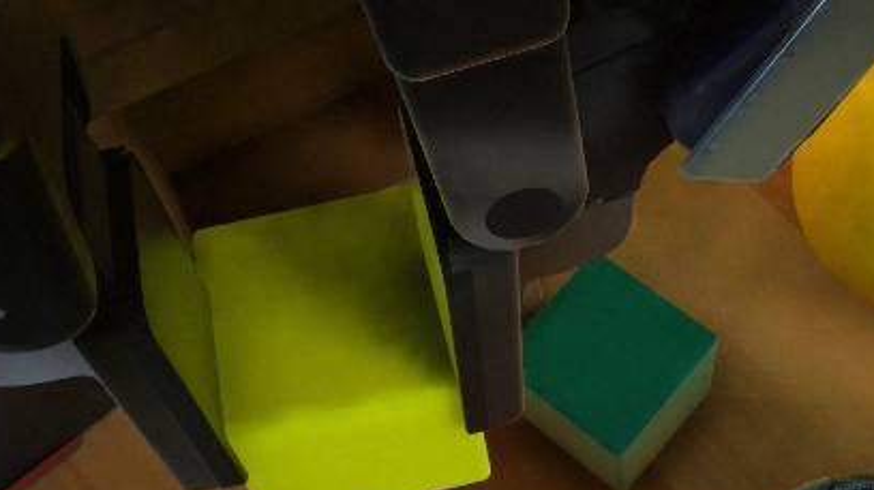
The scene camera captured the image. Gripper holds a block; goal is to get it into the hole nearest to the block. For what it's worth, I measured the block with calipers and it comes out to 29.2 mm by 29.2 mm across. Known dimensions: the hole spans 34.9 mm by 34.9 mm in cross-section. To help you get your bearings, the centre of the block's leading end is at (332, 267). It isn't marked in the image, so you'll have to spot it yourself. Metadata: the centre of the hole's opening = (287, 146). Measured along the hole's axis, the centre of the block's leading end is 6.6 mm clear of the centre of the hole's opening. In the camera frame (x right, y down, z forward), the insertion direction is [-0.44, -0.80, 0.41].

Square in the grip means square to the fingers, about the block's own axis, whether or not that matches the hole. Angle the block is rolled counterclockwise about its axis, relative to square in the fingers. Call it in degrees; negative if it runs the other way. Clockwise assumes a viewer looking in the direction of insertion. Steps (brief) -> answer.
Across its leading end, its midline runs from (225, 291) to (439, 244)
Square in the fingers, that would run from (224, 290) to (439, 245)
So it's rolled about 1° counterclockwise
=> +1
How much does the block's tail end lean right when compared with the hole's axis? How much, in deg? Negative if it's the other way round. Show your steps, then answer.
Leading end at (332, 267)
20 mm back along its center line: (354, 396)
If it were straight, that would be at (390, 391)
The difference has a component of 34.3 px left
At about 8.05 px/mm, that's 34.3 / 8.05 = 4.3 mm
Its tail end leans asin(4.3 / 20) = 12° that way, so its leading end points right
=> -12
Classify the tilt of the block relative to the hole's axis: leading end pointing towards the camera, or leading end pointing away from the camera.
Away
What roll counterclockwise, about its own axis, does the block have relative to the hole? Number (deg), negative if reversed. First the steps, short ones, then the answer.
Across its leading end, its midline runs from (225, 291) to (439, 244)
Matched to the hole, that would run from (228, 296) to (437, 238)
So it's rolled about 5° clockwise
=> -5
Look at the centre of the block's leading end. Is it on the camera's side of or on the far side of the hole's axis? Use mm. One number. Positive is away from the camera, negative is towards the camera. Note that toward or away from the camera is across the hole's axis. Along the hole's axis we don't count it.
+19.3
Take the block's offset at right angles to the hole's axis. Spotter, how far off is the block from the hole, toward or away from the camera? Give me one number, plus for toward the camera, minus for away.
-19.3 mm
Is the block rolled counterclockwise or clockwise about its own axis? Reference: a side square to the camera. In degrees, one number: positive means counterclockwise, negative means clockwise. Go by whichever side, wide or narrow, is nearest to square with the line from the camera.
+6
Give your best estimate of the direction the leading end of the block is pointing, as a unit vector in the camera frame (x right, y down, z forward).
[-0.23, -0.83, 0.51]
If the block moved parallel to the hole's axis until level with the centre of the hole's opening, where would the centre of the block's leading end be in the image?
(315, 230)
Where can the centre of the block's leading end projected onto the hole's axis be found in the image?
(306, 187)
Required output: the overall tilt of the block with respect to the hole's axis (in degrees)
13°
